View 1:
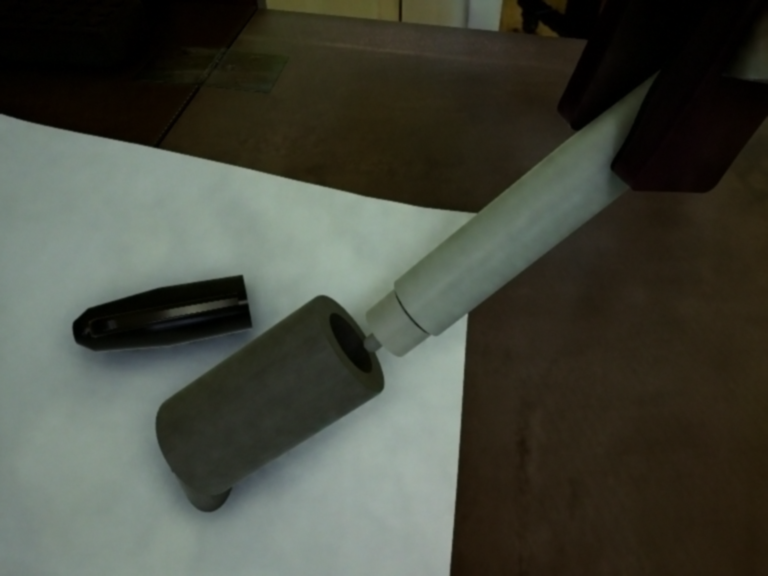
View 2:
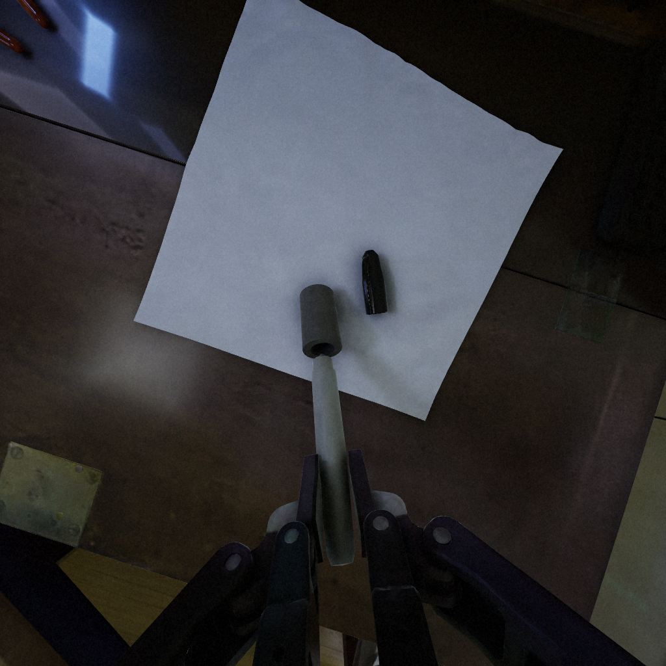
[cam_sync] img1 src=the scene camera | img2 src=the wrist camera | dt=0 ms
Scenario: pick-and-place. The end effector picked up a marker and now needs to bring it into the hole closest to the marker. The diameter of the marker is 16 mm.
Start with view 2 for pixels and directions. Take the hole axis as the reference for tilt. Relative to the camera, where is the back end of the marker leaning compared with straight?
Toward the camera
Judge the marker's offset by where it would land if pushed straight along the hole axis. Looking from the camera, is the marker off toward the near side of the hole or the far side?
Far side
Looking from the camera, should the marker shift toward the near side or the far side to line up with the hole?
Near side
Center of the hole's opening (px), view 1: (351,342)
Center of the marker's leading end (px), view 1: (365,348)
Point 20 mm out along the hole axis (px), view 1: (421,296)
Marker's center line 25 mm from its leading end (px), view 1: (446,285)
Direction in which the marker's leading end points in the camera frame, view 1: [-0.74, 0.60, 0.31]
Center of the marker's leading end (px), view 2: (321,354)
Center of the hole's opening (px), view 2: (322,349)
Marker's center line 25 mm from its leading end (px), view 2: (324,385)
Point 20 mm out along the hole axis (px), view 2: (325,376)
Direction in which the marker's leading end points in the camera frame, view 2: [-0.10, -0.74, 0.67]
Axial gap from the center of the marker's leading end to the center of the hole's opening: 1.6 mm
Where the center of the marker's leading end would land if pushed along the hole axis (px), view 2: (321,352)
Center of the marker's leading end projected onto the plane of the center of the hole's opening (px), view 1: (360,351)
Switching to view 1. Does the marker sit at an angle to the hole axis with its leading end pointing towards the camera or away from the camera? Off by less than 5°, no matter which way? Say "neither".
Away
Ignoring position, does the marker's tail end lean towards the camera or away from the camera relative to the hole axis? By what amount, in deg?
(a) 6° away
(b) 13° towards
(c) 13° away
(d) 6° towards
d
